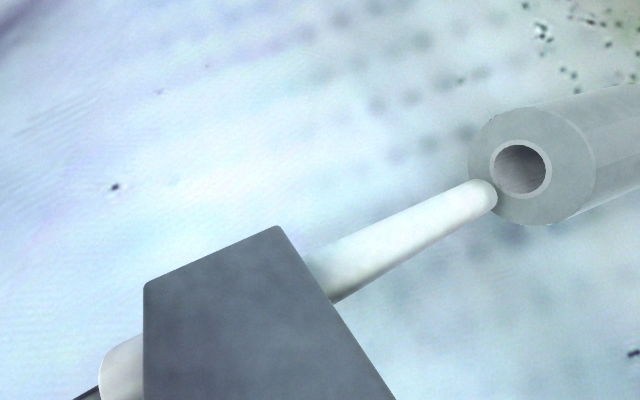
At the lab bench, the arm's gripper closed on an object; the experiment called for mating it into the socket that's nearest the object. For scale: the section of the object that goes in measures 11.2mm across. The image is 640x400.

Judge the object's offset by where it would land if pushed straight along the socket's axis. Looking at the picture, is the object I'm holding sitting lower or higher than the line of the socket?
lower
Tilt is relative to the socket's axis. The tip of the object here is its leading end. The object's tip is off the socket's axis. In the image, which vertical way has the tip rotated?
Up
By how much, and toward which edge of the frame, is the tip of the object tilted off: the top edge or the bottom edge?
7° toward the top edge
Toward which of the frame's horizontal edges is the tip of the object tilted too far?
Toward the top edge
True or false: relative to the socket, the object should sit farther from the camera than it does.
False
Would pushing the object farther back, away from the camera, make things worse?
Yes
